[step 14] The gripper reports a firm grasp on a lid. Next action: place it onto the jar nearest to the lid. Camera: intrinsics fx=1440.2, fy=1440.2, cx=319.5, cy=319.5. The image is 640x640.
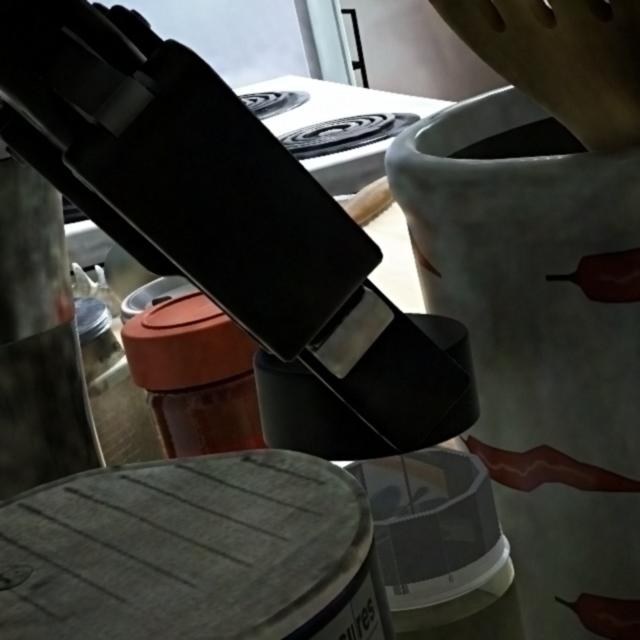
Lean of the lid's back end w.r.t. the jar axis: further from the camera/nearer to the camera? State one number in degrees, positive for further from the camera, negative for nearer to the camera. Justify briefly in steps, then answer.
Leading end at (371, 423)
10 mm back along its center line: (365, 382)
If it were straight, that would be at (362, 383)
The difference has a component of 0.5 px further from the camera
At about 1.4 px/mm, that's 0.5 / 1.4 = 0.4 mm
Its back end leans asin(0.4 / 10) = 2° that way, so its leading end points nearer to the camera
=> 2
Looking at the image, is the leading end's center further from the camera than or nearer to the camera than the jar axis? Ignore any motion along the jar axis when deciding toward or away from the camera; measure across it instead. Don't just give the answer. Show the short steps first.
Leading end at (371, 423), jar at (394, 483)
Gap along the axis ≈ 16.1 mm
Pushed straight on, it lands at (385, 487)
Its miss has a component of 2.0 px nearer to the camera
Scale that way ≈ 1.67 px/mm
Offset = 2.0 / 1.67 = 1.2 mm
=> Nearer
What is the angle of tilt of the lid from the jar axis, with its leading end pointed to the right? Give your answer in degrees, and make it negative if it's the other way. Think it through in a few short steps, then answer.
Leading end at (371, 423)
10 mm back along its center line: (365, 382)
If it were straight, that would be at (362, 383)
The difference has a component of 2.9 px to the right
At about 4.38 px/mm, that's 2.9 / 4.38 = 0.7 mm
Its back end leans asin(0.7 / 10) = 4° that way, so its leading end points to the left
=> -4
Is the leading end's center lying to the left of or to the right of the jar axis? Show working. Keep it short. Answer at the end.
Leading end at (371, 423), jar at (394, 483)
Gap along the axis ≈ 16.1 mm
Pushed straight on, it lands at (385, 487)
Its miss has a component of 9.7 px to the left
Scale that way ≈ 4.28 px/mm
Offset = 9.7 / 4.28 = 2.3 mm
=> Left
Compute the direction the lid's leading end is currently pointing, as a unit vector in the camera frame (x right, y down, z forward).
[0.15, 0.96, 0.24]
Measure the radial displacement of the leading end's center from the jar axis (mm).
2.5 mm
